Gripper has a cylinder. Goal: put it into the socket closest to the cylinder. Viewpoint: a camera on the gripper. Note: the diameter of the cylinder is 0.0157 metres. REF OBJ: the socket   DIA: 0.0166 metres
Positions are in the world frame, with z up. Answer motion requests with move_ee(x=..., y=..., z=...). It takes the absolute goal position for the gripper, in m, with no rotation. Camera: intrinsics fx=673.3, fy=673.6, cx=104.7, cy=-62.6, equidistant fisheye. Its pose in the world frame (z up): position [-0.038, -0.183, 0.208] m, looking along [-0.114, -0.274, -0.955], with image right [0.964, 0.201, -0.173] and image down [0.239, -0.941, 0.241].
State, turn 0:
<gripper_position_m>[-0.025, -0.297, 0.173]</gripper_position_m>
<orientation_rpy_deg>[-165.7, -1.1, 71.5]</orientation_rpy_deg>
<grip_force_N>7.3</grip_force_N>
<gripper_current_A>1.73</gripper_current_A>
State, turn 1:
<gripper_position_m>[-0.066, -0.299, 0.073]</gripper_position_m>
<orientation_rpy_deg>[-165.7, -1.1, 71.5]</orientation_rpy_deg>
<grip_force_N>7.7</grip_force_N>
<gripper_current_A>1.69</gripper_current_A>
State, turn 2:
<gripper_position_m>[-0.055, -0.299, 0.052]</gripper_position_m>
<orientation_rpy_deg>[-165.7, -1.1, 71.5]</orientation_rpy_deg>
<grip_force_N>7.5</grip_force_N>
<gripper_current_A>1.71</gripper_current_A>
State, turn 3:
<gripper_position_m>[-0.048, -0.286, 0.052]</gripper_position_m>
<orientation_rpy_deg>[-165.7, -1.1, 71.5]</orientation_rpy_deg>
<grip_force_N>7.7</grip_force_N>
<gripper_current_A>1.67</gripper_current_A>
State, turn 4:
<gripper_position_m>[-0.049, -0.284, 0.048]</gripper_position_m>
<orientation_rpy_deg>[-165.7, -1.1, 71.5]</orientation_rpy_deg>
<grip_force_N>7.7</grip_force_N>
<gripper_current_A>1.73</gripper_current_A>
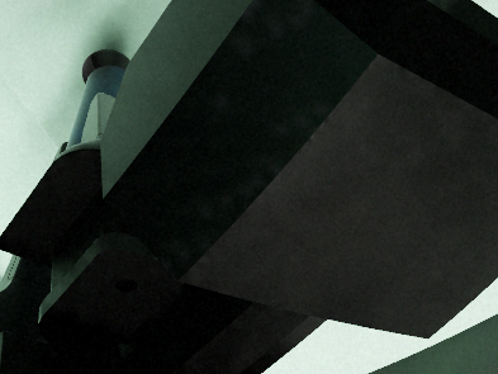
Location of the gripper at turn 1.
[-0.066, -0.299, 0.073]
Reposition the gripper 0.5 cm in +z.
move_ee(x=-0.049, y=-0.284, z=0.053)
